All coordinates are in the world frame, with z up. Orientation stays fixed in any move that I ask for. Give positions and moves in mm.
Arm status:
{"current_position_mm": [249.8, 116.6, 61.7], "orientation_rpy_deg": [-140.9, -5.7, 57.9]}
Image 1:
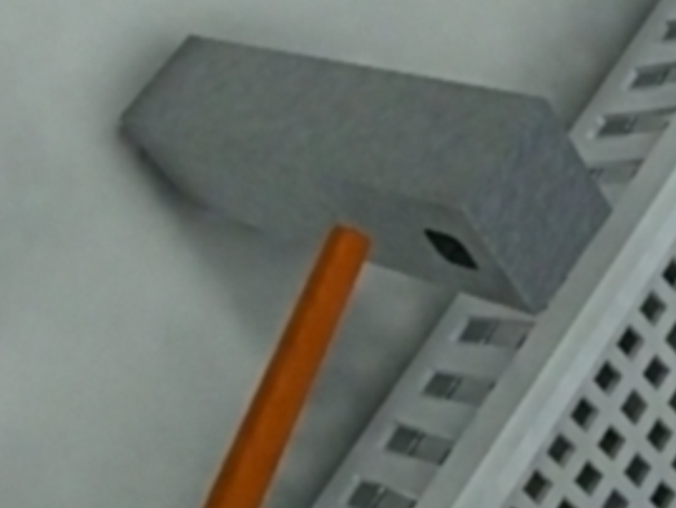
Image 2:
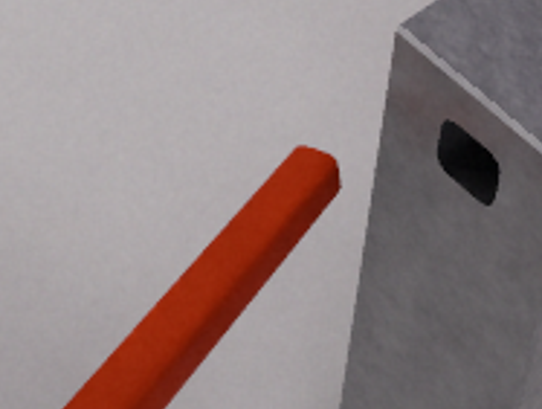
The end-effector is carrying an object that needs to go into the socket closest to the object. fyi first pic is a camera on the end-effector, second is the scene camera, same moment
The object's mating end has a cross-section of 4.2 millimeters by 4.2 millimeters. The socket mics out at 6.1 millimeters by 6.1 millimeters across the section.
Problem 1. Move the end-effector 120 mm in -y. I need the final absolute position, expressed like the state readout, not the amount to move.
[249.8, -3.4, 61.7]
